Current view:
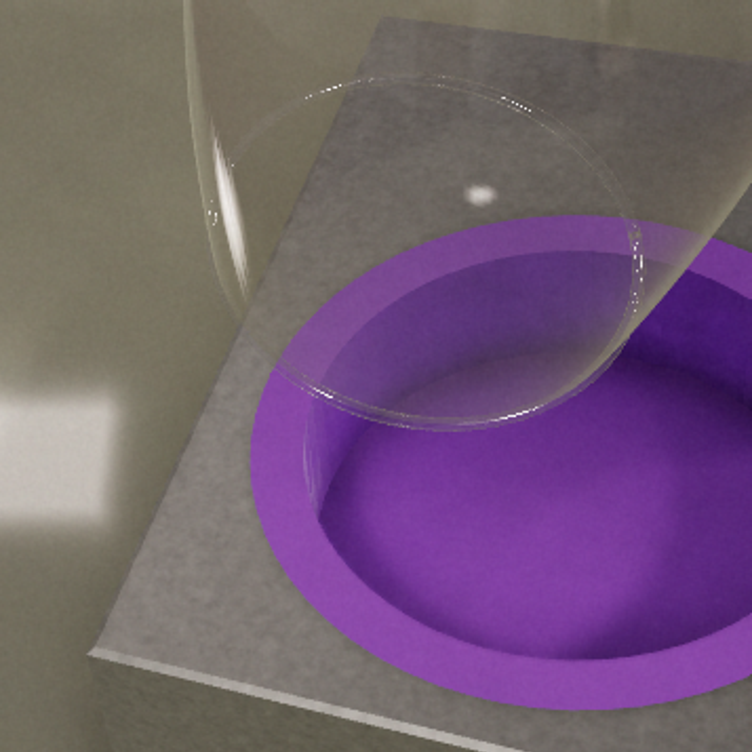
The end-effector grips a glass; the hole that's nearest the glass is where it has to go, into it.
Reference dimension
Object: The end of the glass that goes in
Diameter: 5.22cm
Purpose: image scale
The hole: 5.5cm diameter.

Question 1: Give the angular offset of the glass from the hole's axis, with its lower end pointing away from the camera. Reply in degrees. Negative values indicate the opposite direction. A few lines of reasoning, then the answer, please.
If it were straight, the glass would be seen about 45° from end-on
It's seen about 38° from end-on
Its tail end leans 45 - 38 = 7° closer to the camera, so its lower end points farther from the camera
Answer: 7

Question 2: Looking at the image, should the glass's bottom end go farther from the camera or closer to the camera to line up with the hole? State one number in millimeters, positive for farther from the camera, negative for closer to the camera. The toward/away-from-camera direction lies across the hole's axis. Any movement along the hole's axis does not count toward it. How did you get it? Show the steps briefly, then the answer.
Lower end at [423, 246], hole at [568, 439]
Gap along the axis ≈ 9.4 mm
Pushed straight in, it lands at [427, 306]
Its miss has a component of 137.6 px farther from the camera
Scale that way ≈ 6.96 px/mm
Offset = 137.6 / 6.96 = 19.8 mm
Answer: -19.8

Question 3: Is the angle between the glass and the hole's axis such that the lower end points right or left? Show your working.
Lower end at [423, 246]
30 mm back along its center line: [475, 60]
If it were straight, that would be at [410, 29]
The difference has a component of 64.6 px right
At about 10.48 px/mm, that's 64.6 / 10.48 = 6.2 mm
Its tail end leans asin(6.2 / 30) = 12° that way, so its lower end points left
Answer: Left

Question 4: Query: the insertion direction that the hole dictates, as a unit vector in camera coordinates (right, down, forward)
[0.16, 0.65, 0.75]

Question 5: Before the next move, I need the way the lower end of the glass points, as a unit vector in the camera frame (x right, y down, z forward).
[-0.03, 0.53, 0.85]

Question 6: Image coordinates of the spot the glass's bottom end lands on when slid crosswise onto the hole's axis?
[569, 380]
